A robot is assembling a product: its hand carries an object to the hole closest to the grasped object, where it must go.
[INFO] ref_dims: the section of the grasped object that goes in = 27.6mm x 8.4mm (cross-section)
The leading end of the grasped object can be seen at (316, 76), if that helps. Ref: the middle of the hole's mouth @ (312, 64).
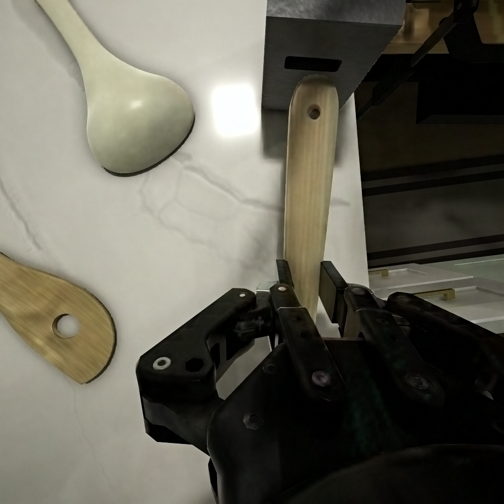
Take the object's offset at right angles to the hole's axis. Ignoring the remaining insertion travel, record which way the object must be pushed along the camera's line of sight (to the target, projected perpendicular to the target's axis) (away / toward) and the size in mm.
Toward, 2.0 mm

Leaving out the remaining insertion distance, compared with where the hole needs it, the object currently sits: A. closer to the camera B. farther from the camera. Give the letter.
B

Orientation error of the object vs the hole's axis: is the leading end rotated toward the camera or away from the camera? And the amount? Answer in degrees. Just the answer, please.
toward, 4°

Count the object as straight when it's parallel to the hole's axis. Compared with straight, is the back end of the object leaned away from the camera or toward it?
Away from the camera
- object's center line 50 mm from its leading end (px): (308, 168)
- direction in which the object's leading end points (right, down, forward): [0.05, -0.98, -0.17]
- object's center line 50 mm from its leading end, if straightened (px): (308, 167)
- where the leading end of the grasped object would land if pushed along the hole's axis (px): (317, 66)
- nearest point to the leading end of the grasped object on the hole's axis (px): (311, 74)
